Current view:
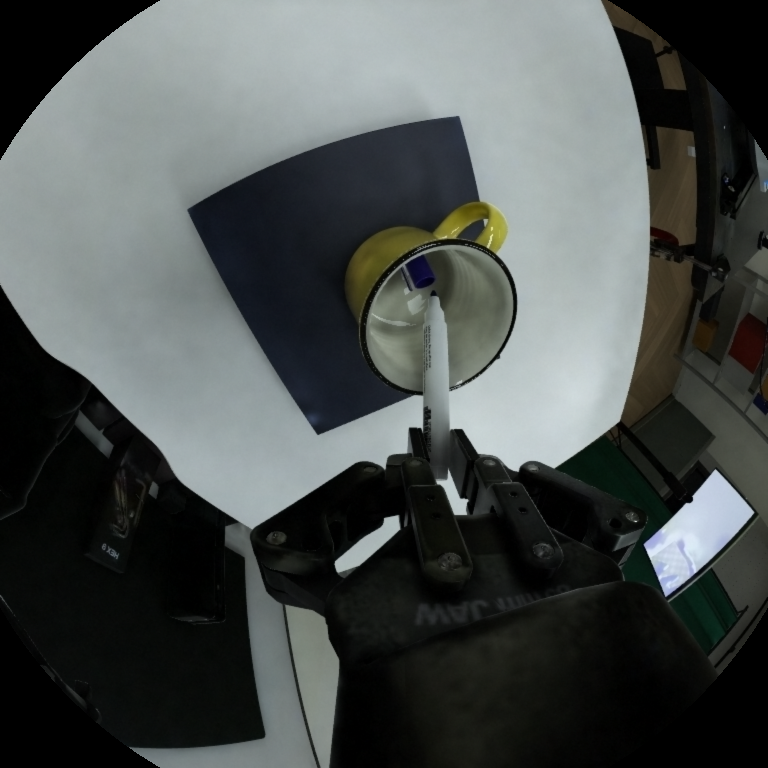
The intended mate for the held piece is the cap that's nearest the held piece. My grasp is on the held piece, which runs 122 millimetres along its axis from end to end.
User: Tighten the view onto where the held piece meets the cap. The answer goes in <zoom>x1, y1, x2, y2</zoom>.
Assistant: <zoom>380, 240, 480, 340</zoom>
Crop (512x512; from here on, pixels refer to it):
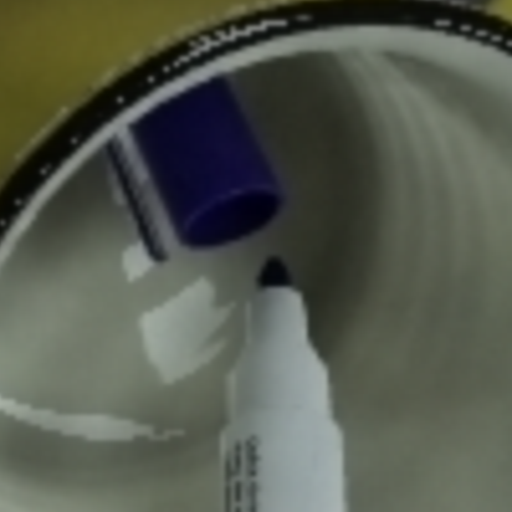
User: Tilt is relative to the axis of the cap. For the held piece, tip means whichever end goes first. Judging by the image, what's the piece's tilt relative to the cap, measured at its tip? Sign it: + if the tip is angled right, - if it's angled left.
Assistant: 17°
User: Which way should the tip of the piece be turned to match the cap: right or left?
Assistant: Left
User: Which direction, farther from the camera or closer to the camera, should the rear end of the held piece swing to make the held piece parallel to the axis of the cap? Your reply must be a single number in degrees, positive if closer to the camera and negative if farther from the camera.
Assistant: -19
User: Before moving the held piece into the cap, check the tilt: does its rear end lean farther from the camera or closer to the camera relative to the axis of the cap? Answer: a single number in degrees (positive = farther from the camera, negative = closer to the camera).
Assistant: -19
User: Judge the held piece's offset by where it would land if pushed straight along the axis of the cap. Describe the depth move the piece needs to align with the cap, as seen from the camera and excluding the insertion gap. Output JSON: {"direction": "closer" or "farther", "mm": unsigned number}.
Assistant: {"direction": "closer", "mm": 4.6}
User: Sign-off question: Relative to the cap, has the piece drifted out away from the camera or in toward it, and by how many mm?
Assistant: Out away from the camera, 4.6 mm
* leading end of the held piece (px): x=273, y=258
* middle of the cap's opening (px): x=232, y=219
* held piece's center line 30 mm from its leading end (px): x=281, y=449
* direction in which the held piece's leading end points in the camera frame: [0.05, -0.93, 0.37]
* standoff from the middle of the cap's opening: 5.6 mm
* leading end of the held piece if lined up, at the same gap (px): x=249, y=254
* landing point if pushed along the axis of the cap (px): x=257, y=223
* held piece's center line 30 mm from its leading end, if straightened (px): x=363, y=460
